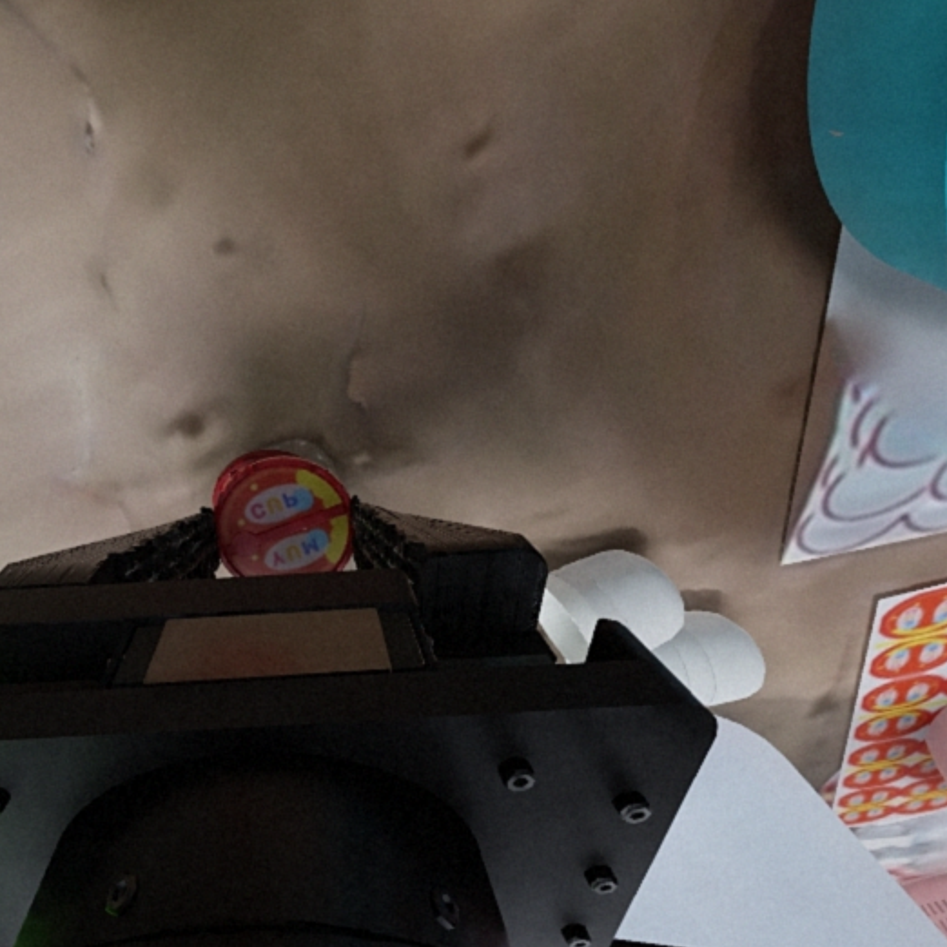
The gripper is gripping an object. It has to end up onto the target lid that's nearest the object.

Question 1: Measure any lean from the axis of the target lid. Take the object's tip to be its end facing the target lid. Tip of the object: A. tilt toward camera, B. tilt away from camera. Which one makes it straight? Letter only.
A

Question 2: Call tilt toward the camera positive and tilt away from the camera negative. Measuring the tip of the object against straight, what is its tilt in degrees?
-21.1°

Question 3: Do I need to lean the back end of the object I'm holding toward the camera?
No.

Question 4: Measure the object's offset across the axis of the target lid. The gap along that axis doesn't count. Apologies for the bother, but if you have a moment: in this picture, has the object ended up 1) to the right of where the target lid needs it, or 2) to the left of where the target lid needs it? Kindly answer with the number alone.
1

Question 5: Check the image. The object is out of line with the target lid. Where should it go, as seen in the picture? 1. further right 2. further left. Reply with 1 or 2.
2

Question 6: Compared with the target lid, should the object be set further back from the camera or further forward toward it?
Further back

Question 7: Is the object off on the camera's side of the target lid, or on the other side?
the camera's side
